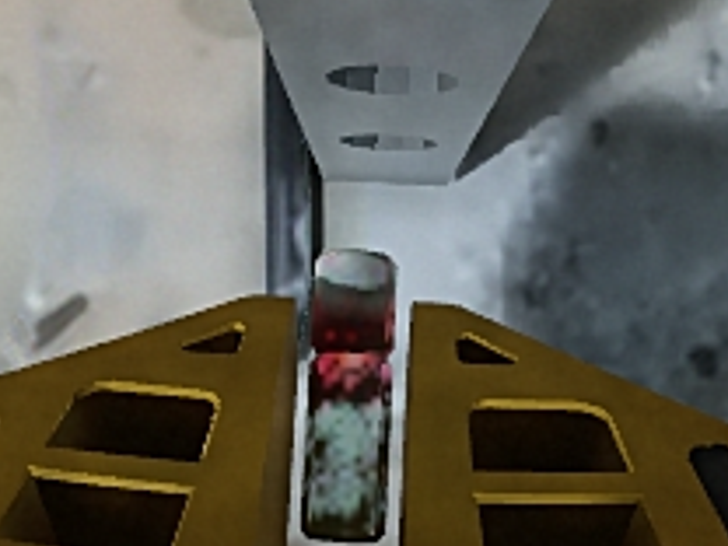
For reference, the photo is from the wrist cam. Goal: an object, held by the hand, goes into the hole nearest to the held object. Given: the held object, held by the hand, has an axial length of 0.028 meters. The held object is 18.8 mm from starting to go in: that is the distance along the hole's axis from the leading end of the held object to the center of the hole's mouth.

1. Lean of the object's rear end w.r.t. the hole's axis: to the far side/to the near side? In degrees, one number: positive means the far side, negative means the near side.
-10
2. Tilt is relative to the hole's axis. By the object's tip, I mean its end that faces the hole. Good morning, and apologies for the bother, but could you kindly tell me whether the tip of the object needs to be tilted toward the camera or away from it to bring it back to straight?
Toward
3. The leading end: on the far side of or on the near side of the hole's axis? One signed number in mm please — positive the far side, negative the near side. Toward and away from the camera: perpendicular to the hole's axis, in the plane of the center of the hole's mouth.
-2.4
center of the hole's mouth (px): x=392, y=81
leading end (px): x=357, y=256
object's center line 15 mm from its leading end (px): x=349, y=405
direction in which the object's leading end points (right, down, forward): [0.04, -0.91, 0.41]
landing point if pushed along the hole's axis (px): x=366, y=74
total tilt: 10°
